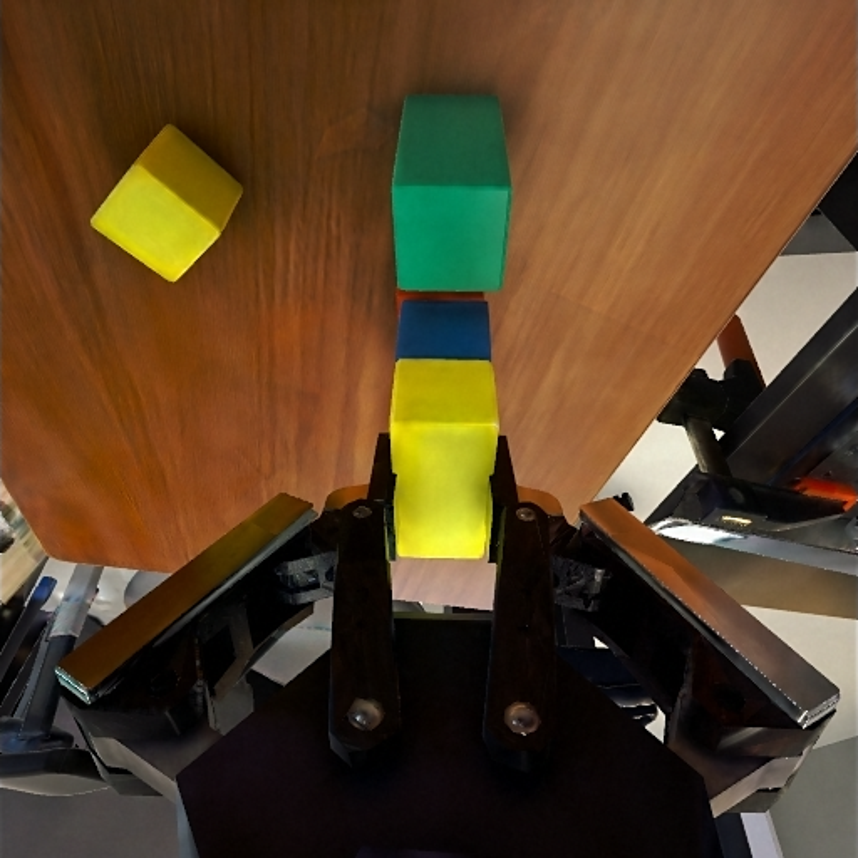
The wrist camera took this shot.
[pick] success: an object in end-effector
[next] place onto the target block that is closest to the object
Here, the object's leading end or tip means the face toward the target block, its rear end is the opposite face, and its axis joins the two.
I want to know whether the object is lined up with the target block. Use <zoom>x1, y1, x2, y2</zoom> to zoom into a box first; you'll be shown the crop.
<zoom>320, 310, 600, 590</zoom>
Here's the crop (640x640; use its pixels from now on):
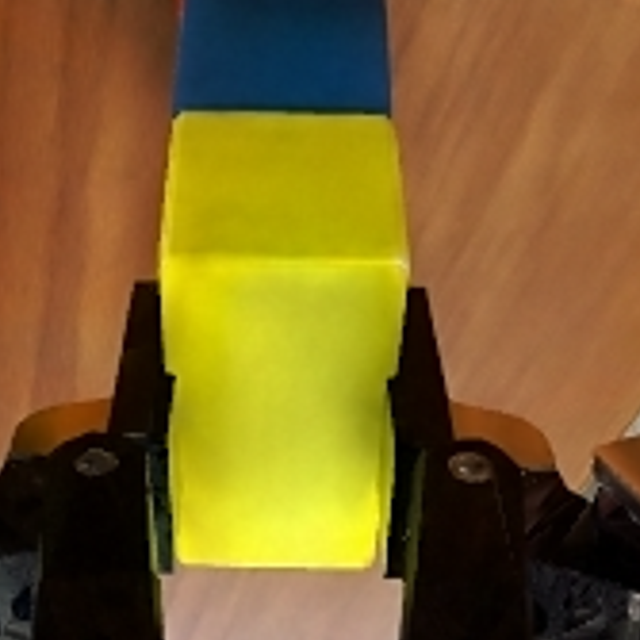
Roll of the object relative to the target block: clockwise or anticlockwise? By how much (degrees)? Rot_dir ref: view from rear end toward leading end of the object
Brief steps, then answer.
Across its leading end, its midline runs from (180, 276) to (378, 280)
Matched to the target block, that would run from (180, 277) to (378, 280)
So it's rolled about 0°
So: 0°
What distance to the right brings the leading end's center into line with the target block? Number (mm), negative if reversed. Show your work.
Leading end at (279, 278), target block at (278, 265)
Gap along the axis ≈ 4.1 mm
Pushed straight on, it lands at (279, 257)
Its miss has a component of 0.9 px to the right
Scale that way ≈ 6.78 px/mm
Offset = 0.9 / 6.78 = 0.1 mm
So: -0.1
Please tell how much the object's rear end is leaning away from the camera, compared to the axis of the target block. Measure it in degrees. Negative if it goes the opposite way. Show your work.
If it were straight, the object would be seen about 49° from end-on
It's seen about 43° from end-on
Its rear end leans 49 - 43 = 6° nearer to the camera, so its leading end points further from the camera
So: -6
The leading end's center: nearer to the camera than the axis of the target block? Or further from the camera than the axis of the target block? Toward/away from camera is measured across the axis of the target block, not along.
nearer
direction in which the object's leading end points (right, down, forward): [0.02, -0.68, 0.73]
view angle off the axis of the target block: 48°
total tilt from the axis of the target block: 6°
